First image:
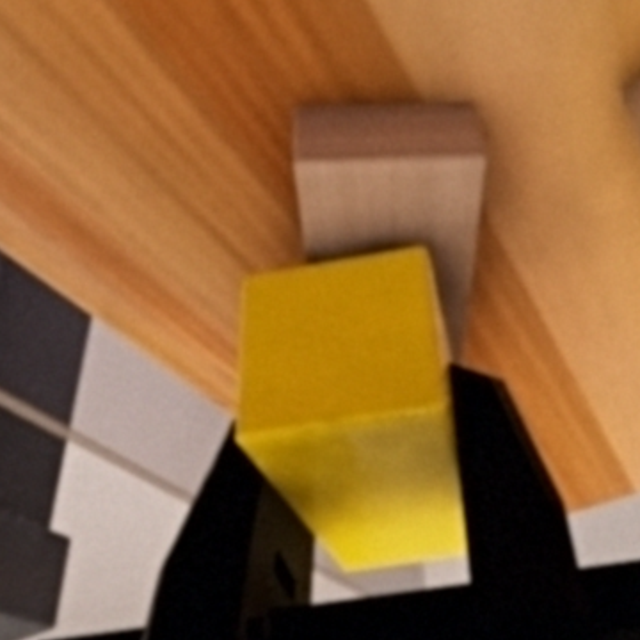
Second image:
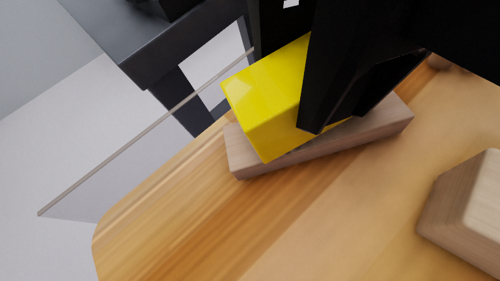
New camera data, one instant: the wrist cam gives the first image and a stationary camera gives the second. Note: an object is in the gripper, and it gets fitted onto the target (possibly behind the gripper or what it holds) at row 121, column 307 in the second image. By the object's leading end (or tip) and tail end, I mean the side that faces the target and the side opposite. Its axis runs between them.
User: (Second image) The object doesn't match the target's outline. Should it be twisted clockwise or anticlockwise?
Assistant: clockwise
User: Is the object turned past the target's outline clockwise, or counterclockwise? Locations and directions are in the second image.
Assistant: counterclockwise
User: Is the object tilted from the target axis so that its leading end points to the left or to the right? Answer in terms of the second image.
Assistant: Right
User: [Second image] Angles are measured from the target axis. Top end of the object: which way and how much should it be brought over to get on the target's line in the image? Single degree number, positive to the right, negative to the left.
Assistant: 4°
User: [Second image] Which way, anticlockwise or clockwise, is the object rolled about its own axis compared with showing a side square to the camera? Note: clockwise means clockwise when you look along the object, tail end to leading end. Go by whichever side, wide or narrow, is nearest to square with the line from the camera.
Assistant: Anticlockwise
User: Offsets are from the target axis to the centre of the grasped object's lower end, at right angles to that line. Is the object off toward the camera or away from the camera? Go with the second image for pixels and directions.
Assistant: away from the camera
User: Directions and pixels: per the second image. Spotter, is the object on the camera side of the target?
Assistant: No
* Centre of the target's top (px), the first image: [392, 352]
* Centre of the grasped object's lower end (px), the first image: [374, 364]
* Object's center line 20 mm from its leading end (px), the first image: [380, 456]
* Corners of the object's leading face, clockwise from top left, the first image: [240, 273], [426, 241], [466, 427], [339, 446]
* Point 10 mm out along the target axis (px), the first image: [396, 393]
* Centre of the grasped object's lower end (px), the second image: [305, 112]
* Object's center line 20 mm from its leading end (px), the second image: [303, 83]
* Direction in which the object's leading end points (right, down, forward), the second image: [0.30, 0.47, 0.83]
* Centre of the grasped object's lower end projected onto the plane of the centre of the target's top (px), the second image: [305, 115]
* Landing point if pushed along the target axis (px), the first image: [373, 352]
